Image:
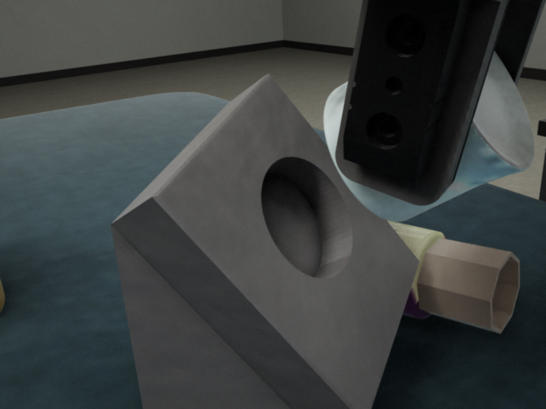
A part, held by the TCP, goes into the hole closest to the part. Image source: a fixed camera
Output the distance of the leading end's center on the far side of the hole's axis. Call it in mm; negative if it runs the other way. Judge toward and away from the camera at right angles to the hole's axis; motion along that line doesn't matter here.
-8.0
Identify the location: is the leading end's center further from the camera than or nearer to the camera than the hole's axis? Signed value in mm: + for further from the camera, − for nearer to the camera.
-8.0
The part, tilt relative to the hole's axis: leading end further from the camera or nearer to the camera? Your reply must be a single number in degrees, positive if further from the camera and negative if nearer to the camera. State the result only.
-1
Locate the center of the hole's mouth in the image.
(309, 215)
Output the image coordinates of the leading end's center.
(373, 153)
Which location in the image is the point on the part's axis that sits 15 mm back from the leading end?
(427, 124)
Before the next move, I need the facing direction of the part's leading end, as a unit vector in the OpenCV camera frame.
[-0.67, 0.36, 0.66]
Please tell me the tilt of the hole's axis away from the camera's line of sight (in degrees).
51
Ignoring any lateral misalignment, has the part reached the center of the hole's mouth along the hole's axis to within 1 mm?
no
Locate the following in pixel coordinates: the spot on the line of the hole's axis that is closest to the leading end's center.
(402, 173)
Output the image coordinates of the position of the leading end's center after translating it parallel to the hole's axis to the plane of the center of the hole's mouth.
(281, 200)
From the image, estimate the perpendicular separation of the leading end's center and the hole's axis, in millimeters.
10.8
